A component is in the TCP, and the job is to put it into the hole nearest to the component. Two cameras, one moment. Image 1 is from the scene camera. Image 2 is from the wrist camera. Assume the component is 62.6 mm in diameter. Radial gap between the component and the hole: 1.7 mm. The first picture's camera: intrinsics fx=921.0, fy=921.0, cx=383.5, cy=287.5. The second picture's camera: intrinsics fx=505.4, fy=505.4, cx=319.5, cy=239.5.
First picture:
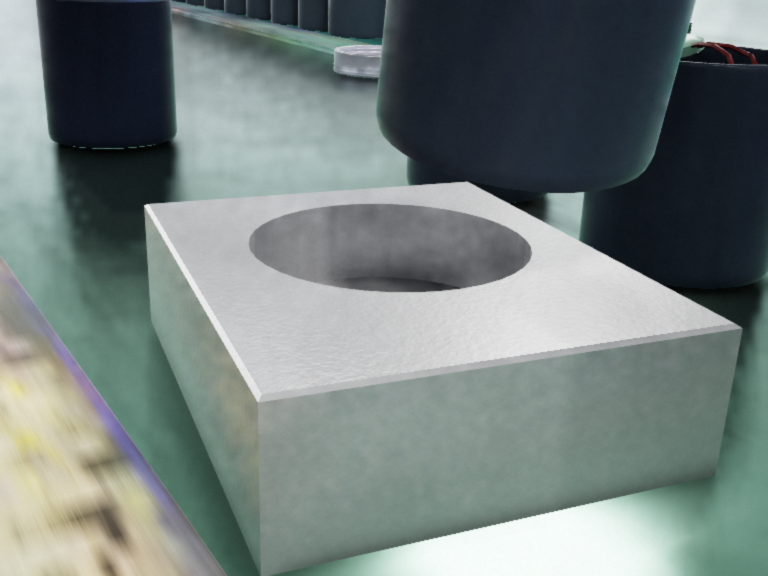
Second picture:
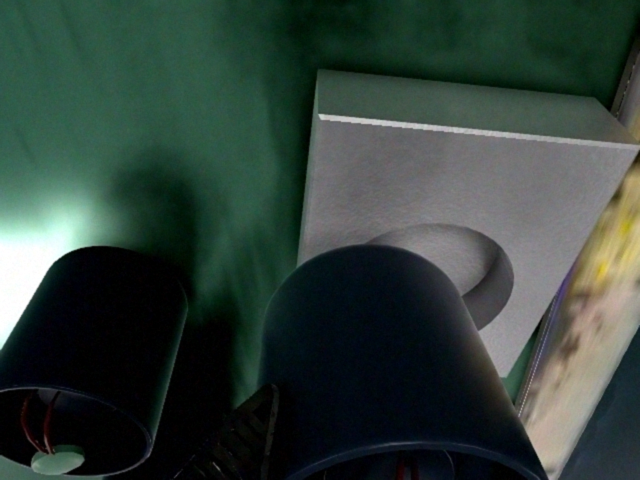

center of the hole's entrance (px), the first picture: [390, 241]
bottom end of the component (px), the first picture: [511, 136]
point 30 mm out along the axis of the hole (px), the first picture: [395, 114]
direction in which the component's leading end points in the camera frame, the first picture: [-0.10, 0.85, 0.52]
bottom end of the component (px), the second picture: [363, 327]
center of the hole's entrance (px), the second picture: [421, 293]
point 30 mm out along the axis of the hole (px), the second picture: [436, 361]
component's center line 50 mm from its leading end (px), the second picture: [386, 467]
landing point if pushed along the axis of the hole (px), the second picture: [357, 271]
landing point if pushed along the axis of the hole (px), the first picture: [502, 244]
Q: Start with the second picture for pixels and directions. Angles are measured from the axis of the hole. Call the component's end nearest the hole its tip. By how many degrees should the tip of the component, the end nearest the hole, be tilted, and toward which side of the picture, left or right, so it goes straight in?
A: 4° to the right
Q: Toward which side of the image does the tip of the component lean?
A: Left
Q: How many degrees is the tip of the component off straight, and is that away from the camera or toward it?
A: 11°, away from the camera
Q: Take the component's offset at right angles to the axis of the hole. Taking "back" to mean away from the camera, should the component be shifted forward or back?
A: back
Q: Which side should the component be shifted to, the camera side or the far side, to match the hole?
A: The far side, 16.2 mm.
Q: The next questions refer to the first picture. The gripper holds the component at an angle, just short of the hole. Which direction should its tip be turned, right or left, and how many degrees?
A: Right, 5 degrees
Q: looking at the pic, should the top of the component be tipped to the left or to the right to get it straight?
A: left
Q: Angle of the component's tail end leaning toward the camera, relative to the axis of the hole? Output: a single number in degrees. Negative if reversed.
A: 10
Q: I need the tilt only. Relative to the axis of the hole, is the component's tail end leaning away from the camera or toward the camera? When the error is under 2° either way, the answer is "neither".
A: toward
